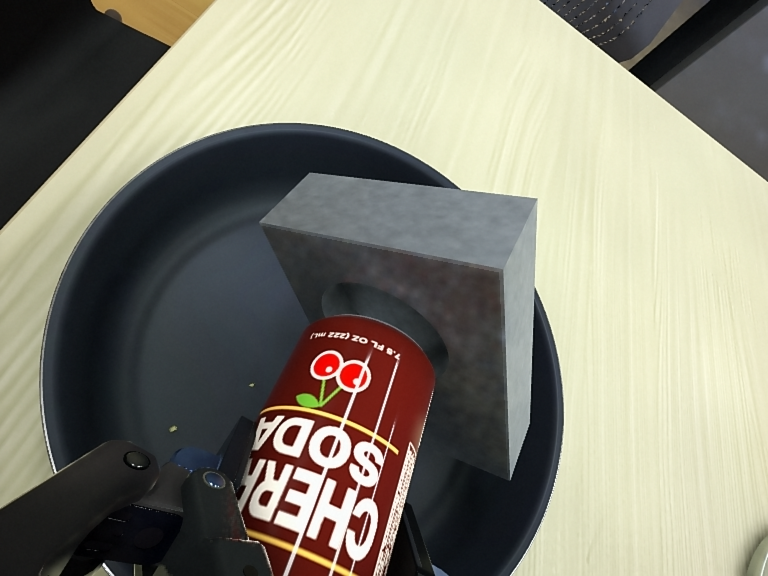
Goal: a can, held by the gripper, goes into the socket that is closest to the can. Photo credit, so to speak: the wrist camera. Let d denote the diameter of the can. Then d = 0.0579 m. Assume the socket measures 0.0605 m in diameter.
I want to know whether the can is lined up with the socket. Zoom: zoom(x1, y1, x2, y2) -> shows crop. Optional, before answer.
zoom(0, 126, 450, 576)
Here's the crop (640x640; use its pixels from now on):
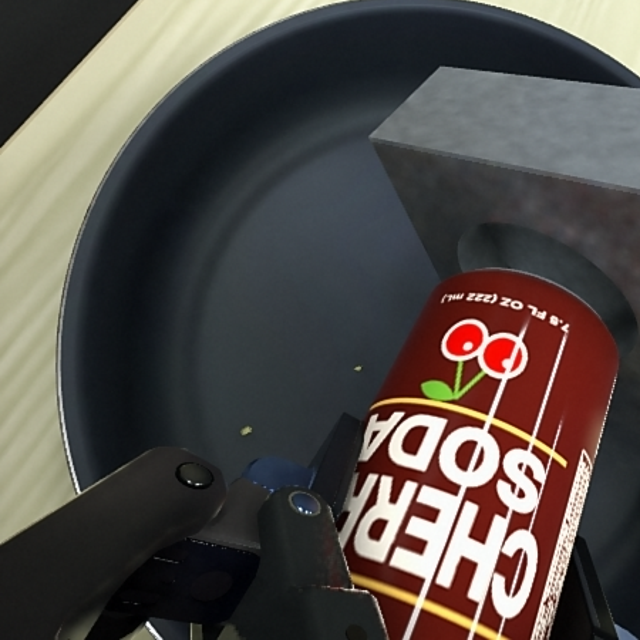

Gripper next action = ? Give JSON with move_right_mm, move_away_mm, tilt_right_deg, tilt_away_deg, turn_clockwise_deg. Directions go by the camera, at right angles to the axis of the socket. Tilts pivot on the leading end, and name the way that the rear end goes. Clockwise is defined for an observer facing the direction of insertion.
{"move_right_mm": 0.0, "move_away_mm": -2.6, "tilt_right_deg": -10, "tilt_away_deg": 7, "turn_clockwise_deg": 0}

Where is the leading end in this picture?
(526, 323)

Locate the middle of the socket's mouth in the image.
(543, 296)

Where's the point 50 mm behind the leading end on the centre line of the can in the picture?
(462, 488)

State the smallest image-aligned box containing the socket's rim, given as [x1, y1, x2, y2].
[457, 222, 638, 361]

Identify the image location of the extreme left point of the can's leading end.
(446, 287)

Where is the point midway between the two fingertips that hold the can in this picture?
(448, 497)

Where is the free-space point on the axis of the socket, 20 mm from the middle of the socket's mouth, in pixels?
(510, 350)

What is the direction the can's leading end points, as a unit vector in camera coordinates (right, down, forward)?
[0.29, -0.71, 0.64]

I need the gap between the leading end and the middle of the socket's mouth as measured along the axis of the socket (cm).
0.92 cm

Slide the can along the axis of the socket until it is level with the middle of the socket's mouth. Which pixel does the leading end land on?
(541, 300)

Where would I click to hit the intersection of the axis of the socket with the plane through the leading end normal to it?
(528, 320)

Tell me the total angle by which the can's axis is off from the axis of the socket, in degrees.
12 deg
